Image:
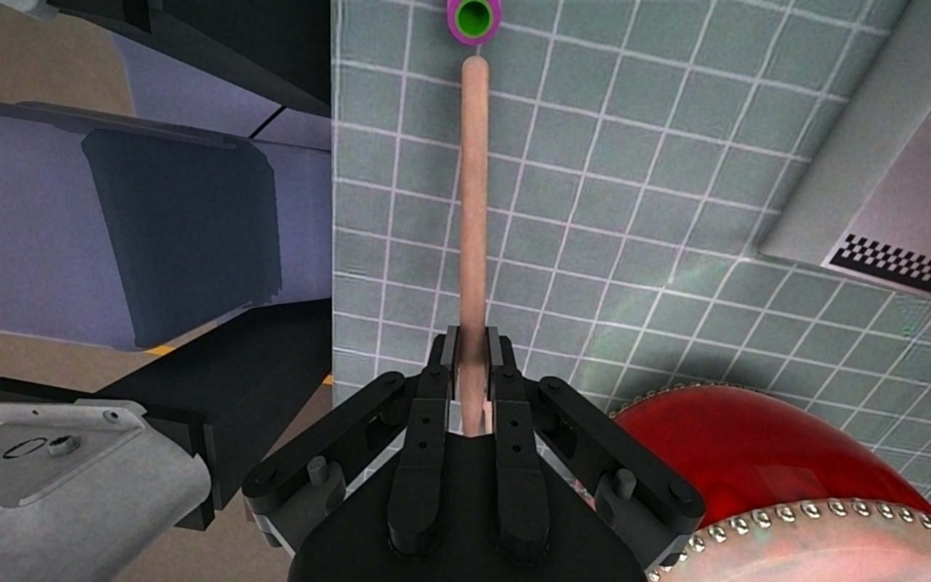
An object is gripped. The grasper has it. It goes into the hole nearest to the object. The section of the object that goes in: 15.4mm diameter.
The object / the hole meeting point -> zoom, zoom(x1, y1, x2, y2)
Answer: zoom(400, 0, 600, 200)
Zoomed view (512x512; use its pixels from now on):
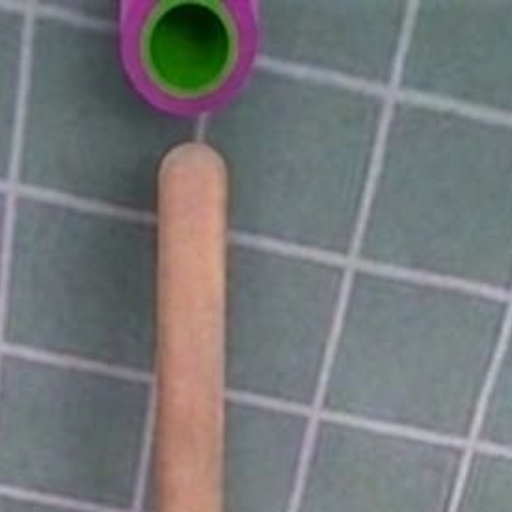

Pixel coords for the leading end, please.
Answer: x=193, y=160

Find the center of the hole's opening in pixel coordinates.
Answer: x=189, y=48

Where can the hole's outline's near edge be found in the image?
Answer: x=189, y=2

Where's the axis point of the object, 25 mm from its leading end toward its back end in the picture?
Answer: x=192, y=273

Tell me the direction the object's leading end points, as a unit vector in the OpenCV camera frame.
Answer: [0.01, -1.00, -0.03]

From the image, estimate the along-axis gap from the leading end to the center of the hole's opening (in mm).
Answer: 9 mm

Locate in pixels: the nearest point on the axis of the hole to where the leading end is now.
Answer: x=189, y=85

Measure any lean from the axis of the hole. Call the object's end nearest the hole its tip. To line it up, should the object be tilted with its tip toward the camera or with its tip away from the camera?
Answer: Tilt it 10.0° with its tip away from the camera.

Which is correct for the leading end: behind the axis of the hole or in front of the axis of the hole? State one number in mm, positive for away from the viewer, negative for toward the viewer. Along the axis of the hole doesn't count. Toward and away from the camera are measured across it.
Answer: 16
